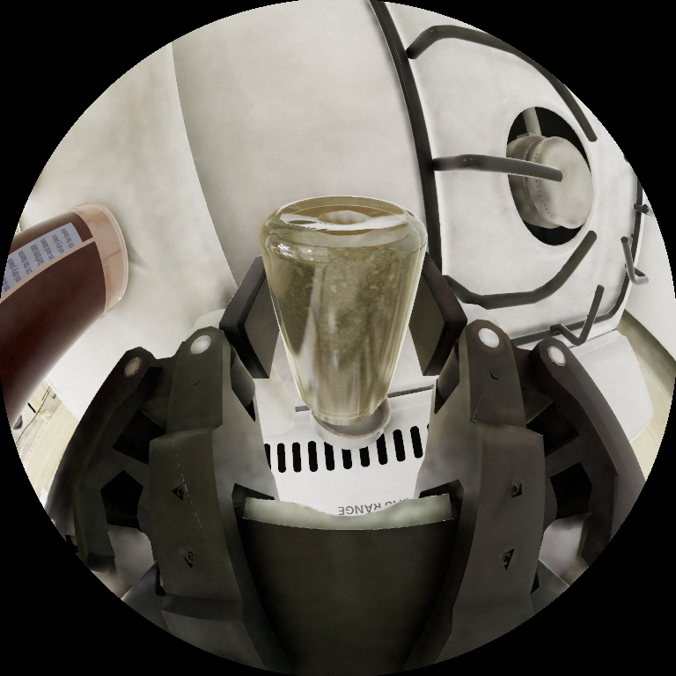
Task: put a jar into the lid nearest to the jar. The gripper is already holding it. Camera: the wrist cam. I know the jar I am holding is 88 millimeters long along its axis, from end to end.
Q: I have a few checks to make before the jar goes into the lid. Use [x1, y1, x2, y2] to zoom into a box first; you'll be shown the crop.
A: [210, 160, 550, 500]
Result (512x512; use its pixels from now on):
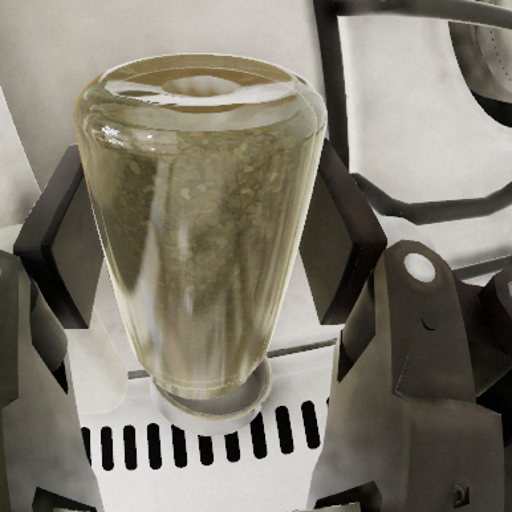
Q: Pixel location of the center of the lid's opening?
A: (213, 366)
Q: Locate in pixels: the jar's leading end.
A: (199, 346)
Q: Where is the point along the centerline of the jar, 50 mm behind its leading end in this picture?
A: (200, 236)
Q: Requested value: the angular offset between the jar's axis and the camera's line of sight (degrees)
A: 30°
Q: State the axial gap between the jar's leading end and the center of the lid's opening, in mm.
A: 11.0 mm
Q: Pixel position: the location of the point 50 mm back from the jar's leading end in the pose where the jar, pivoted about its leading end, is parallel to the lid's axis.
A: (225, 214)
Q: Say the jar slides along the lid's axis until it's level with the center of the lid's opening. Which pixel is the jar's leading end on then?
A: (195, 365)
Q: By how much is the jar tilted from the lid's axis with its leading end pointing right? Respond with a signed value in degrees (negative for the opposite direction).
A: +5
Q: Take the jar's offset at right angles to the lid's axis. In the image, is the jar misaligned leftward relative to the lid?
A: Yes
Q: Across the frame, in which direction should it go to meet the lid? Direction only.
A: right
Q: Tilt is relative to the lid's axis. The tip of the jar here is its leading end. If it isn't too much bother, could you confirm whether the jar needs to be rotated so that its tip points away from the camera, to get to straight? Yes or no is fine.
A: No
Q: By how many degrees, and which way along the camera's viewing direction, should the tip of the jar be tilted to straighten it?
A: 13° toward the camera
